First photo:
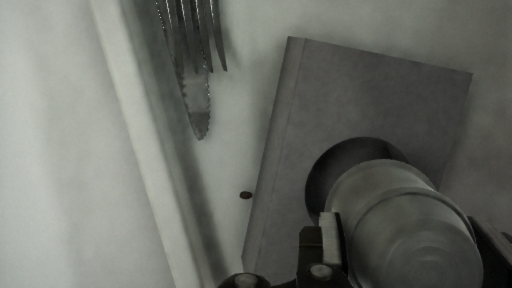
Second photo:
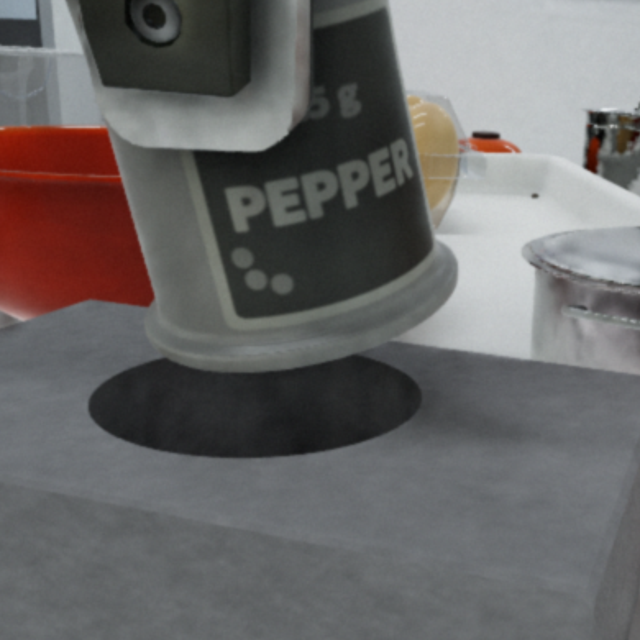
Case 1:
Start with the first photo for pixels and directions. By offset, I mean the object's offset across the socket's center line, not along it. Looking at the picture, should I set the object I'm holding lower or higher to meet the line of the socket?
higher
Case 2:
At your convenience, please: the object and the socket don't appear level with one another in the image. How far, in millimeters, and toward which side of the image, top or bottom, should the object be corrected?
Toward the top, 6 mm
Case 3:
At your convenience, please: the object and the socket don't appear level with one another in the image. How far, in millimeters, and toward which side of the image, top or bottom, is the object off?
Toward the bottom, 6 mm
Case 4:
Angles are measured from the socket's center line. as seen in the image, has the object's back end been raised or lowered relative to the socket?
it's been raised.
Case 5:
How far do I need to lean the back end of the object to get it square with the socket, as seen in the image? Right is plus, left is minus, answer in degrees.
11°
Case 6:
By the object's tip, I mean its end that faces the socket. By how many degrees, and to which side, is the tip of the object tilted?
11° to the right
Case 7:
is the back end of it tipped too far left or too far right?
left
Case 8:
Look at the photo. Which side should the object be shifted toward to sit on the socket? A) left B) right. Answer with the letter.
A
